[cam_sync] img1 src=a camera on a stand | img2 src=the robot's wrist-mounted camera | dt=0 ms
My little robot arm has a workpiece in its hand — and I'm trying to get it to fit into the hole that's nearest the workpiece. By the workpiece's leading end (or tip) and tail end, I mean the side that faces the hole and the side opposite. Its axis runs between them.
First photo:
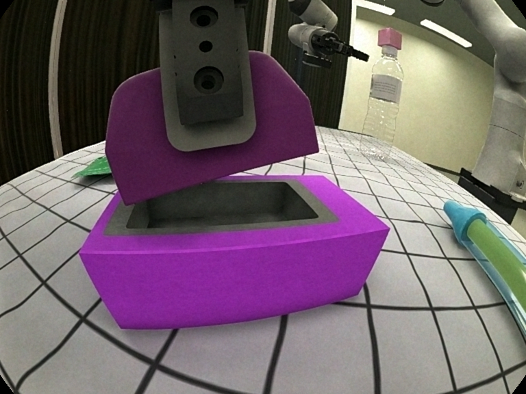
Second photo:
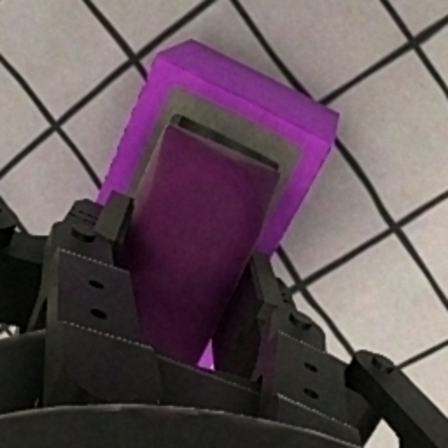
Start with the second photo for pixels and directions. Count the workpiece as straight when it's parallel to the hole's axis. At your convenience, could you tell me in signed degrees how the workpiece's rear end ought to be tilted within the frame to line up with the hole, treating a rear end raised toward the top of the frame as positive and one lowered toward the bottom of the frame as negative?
-8.8°
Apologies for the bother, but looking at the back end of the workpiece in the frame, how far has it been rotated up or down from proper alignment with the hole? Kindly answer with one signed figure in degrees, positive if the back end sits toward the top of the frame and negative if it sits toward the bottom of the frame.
+8.8°
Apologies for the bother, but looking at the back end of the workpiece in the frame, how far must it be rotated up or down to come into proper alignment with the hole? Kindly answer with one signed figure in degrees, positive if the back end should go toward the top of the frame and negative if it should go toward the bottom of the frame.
-8.8°
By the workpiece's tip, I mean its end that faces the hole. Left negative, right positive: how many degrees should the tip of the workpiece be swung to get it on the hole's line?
16.2°
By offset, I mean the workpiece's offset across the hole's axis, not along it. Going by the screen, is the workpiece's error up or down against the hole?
The error is up on the screen.
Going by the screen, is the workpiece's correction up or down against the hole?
The correction is down on the screen.
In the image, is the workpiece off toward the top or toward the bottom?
Top
